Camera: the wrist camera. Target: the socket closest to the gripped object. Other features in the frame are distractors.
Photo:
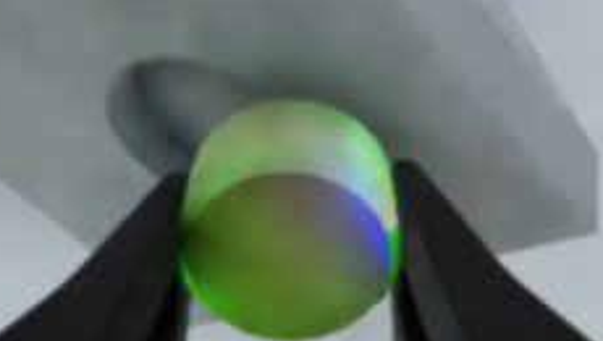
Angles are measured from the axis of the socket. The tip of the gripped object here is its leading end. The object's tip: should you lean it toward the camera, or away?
toward
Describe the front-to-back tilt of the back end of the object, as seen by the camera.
Leaning toward the camera
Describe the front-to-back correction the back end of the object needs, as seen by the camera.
Leaning away from the camera
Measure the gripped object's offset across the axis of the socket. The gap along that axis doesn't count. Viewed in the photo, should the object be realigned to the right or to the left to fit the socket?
Left
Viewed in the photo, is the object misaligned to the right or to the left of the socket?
Right
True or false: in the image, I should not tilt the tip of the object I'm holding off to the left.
True
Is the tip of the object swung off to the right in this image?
No.
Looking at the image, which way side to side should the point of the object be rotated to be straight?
Right
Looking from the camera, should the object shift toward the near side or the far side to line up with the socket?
Far side
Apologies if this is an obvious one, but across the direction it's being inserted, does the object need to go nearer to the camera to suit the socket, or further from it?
further
